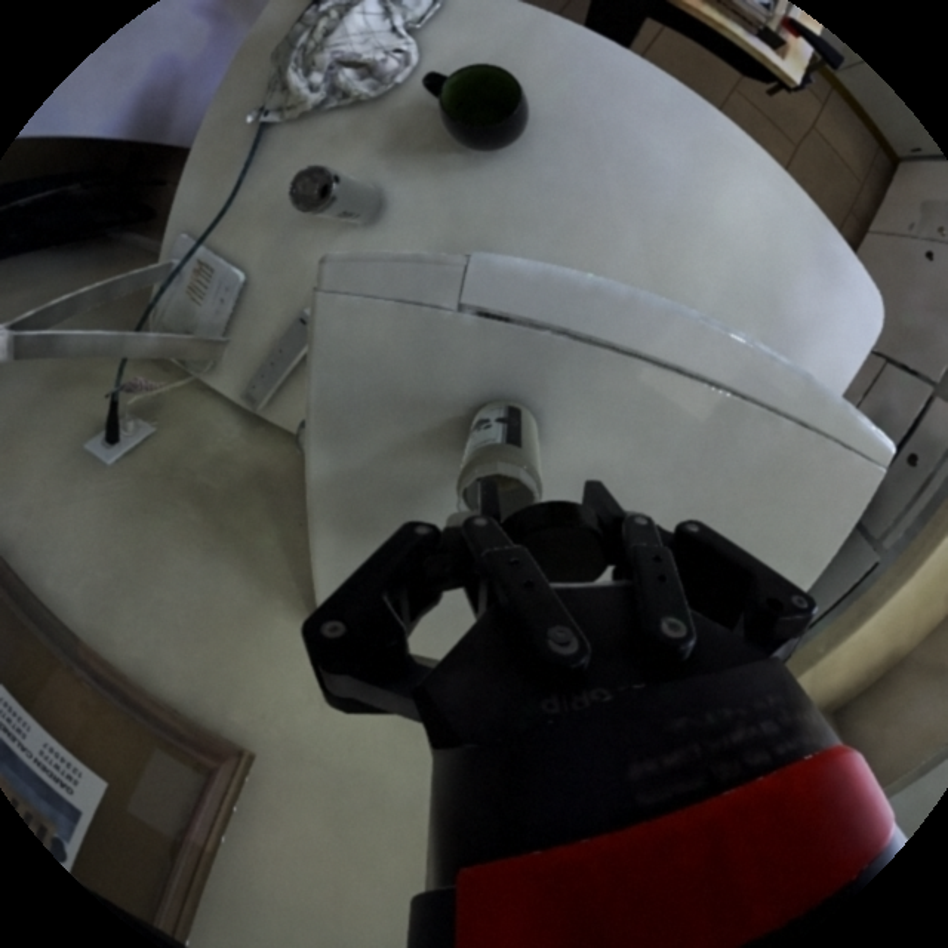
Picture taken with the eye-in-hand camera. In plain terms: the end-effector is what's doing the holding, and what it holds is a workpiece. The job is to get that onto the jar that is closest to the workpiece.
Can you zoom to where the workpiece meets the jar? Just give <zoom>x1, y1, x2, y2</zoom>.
<zoom>410, 410, 730, 730</zoom>
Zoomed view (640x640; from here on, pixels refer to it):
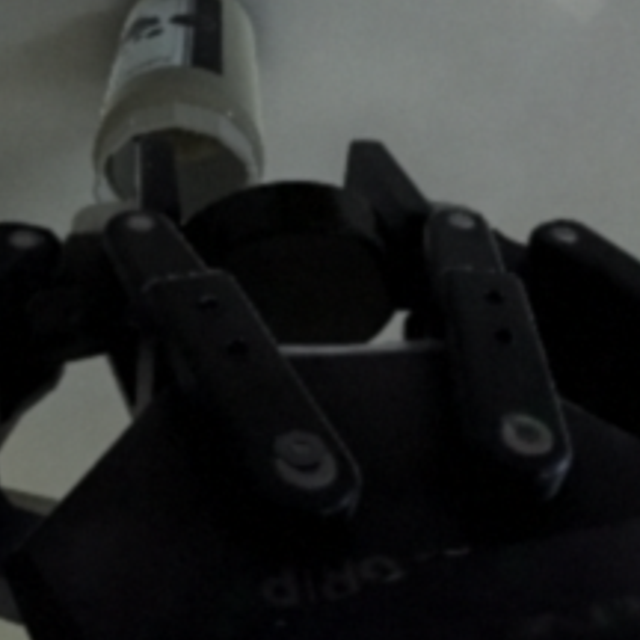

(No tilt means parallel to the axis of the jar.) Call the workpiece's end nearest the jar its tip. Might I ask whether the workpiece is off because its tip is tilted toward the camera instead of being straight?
Yes

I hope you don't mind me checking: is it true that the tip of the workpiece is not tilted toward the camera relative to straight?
No

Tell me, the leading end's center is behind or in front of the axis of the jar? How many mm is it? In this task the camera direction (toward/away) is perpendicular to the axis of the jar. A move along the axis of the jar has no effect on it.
In front, 6 mm

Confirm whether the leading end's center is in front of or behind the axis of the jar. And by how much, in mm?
In front, 6 mm
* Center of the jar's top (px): [175, 193]
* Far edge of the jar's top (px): [177, 258]
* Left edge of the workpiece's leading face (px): [163, 271]
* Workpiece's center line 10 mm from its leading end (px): [285, 304]
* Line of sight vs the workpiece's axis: 50°
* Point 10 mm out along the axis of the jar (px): [172, 220]
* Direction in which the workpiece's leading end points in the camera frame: [0.01, -0.63, 0.78]
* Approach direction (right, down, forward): [0.10, -0.51, 0.86]
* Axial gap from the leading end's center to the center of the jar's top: 32 mm
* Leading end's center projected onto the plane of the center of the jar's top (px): [270, 173]
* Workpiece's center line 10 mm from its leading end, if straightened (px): [281, 299]
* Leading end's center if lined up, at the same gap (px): [166, 285]
